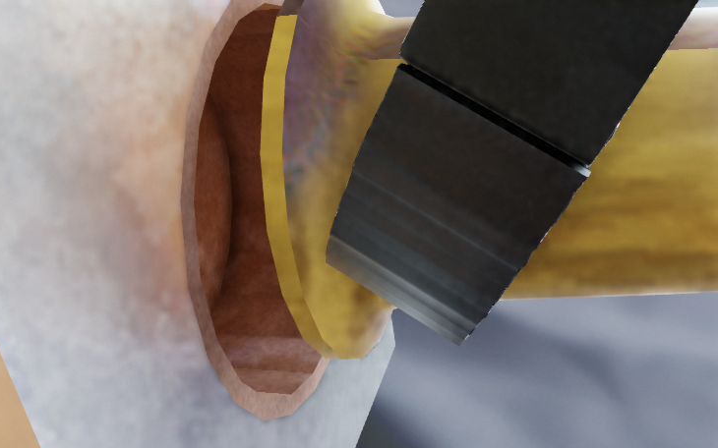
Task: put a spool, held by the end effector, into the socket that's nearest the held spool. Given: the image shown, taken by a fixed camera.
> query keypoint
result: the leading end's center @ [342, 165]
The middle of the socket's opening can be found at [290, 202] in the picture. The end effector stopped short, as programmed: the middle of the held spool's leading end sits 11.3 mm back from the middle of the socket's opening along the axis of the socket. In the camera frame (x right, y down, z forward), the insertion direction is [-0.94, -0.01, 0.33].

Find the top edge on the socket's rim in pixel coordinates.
[287, 6]
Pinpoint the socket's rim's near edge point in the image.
[193, 209]
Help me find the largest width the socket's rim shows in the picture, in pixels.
391 px
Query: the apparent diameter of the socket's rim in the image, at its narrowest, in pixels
155 px
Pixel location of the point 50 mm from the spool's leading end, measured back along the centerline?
[582, 156]
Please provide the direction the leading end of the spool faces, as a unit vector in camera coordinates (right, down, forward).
[-0.94, 0.01, 0.34]
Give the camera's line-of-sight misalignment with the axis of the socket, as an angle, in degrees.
67.3°
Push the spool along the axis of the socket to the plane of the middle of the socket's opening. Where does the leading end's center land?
[294, 166]
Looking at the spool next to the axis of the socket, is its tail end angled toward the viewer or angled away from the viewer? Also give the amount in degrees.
Toward, 0.3°
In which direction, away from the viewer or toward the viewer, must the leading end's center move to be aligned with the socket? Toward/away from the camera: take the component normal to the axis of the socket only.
Toward
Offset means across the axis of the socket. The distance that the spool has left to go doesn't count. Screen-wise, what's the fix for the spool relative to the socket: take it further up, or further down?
Take it further down on the screen.
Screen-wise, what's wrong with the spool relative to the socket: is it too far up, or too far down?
It's too far up on the screen.
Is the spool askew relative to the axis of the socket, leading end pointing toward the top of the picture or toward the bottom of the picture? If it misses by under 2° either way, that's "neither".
neither
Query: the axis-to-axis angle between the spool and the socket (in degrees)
1.0°
